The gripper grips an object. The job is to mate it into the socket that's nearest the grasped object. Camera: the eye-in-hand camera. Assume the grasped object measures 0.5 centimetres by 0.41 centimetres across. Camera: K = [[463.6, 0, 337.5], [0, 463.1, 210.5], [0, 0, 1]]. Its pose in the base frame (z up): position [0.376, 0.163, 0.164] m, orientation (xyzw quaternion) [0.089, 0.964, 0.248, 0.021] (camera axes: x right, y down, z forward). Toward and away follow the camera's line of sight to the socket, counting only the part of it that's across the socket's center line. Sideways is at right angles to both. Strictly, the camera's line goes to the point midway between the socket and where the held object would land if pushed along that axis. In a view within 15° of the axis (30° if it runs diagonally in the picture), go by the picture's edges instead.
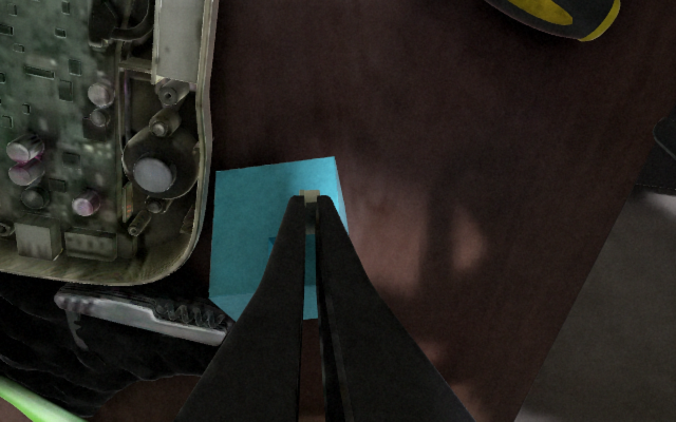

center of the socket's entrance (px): (284, 248)
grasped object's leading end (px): (308, 229)
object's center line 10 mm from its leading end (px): (309, 211)
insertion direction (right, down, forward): [0.11, 0.47, 0.88]
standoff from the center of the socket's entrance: 13.5 mm
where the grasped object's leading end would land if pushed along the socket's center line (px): (316, 249)

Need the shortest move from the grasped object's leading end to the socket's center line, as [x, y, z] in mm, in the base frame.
[9.6, -1.2, -1.2]

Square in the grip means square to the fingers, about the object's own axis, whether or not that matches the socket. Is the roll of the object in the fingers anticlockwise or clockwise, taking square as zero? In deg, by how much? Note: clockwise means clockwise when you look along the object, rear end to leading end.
4 degrees anticlockwise

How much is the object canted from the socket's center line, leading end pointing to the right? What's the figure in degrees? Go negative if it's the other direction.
-11

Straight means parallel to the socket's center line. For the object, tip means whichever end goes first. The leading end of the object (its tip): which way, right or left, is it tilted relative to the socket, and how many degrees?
Left, 11°

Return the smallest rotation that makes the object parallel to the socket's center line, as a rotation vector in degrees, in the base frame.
[-1, 6, 9]

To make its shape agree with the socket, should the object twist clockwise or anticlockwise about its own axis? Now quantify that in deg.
3 degrees clockwise

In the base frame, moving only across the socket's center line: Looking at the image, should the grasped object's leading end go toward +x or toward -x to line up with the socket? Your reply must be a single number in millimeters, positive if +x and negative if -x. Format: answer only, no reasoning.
9.6

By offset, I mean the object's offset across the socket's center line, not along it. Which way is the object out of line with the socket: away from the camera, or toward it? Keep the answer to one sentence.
It is out of line toward the camera.

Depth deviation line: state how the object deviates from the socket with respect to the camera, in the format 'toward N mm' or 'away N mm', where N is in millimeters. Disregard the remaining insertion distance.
toward 4.6 mm
